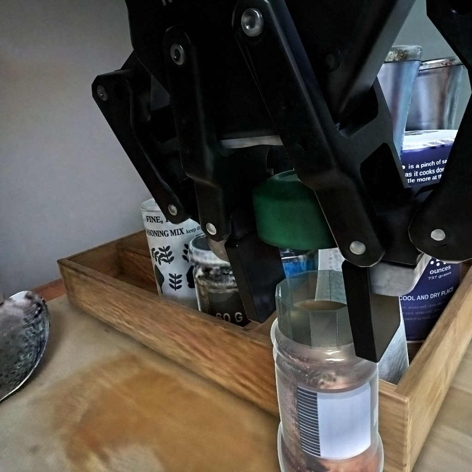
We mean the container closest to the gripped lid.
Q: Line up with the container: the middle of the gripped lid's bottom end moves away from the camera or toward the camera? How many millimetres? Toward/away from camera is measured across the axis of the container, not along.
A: away, 2.4 mm
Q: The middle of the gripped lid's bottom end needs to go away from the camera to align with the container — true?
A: yes
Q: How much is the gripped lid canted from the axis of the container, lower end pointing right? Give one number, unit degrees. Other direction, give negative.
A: 0
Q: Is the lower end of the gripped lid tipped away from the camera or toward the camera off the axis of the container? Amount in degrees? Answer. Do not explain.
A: 0°
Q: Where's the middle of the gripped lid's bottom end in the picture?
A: [314, 229]
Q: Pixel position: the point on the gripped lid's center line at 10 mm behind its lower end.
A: [313, 201]
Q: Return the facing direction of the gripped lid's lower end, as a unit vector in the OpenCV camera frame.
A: [0.12, 0.94, 0.31]
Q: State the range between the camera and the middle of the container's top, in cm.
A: 14.4 cm
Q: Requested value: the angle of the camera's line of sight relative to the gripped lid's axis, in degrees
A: 72°
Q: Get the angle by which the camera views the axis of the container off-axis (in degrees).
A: 63°
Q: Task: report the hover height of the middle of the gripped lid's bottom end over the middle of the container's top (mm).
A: 24.3 mm
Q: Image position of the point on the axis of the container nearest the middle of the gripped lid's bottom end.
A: [317, 227]
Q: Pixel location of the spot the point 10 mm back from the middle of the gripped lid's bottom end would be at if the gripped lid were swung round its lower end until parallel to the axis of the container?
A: [313, 201]
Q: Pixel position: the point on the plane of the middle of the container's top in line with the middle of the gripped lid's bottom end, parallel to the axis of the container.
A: [318, 291]
